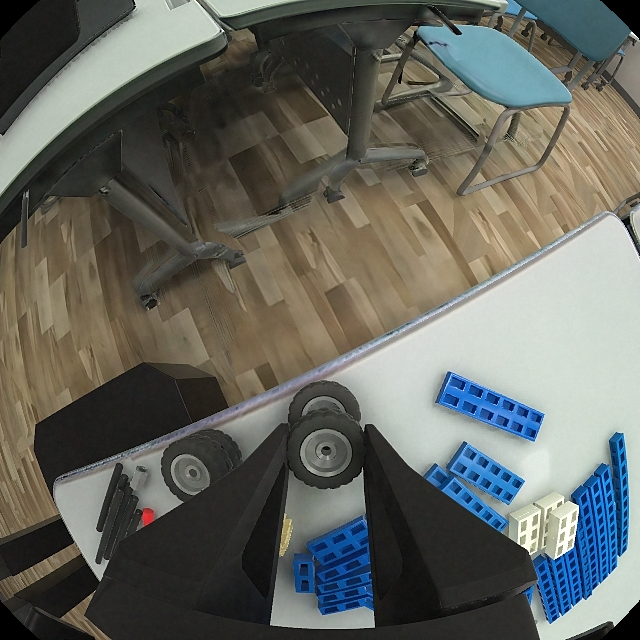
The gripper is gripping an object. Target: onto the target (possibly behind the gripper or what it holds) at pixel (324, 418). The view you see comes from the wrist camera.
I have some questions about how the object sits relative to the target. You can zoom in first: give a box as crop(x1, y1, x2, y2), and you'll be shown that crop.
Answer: crop(220, 330, 420, 530)
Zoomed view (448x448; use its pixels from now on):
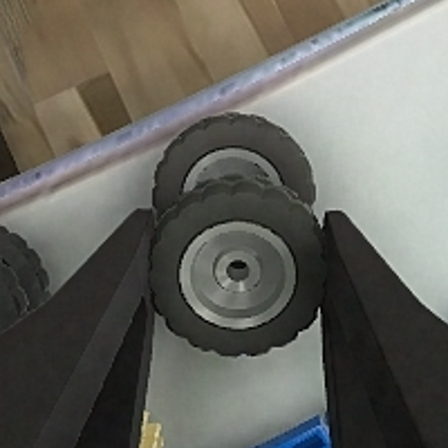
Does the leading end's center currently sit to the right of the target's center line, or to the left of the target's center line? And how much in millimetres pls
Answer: Right, 1.2 mm
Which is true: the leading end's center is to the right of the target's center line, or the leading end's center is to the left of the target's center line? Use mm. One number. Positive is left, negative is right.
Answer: -1.2
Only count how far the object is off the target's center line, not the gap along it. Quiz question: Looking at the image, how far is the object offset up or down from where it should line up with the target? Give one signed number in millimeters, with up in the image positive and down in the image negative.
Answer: -9.7 mm
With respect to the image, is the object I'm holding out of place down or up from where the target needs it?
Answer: down
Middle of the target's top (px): (233, 198)
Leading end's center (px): (239, 253)
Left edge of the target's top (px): (152, 197)
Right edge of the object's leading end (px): (323, 252)
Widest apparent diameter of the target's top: 161 px
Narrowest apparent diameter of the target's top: 154 px
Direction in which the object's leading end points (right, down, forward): [0.04, 0.14, 0.99]
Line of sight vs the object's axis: 16°
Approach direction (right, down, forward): [0.05, 0.16, 0.99]
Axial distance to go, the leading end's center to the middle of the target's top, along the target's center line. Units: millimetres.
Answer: Can't tell exactly from nearly end-on: probably 0 to 11 mm. A look from the side would help.
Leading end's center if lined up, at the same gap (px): (232, 200)
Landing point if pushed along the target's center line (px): (239, 250)
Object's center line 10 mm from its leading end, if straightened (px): (237, 268)
